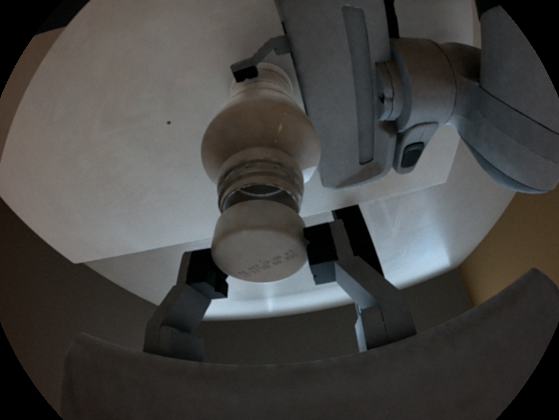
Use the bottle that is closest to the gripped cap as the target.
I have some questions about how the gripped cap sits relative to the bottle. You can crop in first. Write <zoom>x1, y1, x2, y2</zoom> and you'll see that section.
<zoom>210, 140, 360, 290</zoom>
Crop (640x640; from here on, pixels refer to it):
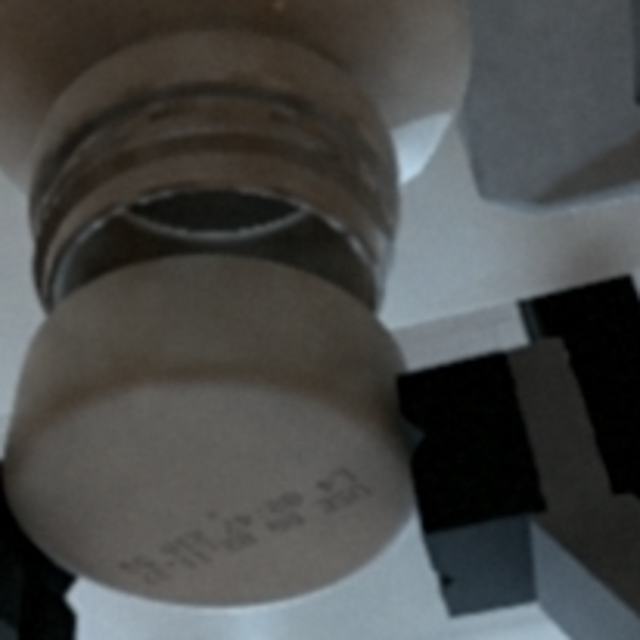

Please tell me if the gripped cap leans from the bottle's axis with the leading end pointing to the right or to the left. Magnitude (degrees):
2 deg right

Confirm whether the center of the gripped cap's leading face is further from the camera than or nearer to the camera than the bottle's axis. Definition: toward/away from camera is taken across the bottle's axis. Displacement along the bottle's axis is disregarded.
further

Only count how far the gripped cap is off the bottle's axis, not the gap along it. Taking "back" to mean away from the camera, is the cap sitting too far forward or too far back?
too far back

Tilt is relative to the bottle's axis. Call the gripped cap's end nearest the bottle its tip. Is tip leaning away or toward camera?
away
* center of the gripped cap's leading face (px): (215, 407)
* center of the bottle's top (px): (215, 309)
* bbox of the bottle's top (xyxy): [43, 179, 387, 406]
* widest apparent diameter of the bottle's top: 344 px
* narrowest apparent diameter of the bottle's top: 228 px
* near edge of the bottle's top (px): (214, 177)
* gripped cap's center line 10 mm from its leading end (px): (212, 488)
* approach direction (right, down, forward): [-0.07, -0.75, 0.66]
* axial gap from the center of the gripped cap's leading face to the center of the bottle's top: 6.1 mm
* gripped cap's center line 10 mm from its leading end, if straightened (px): (216, 496)
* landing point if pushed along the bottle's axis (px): (214, 357)
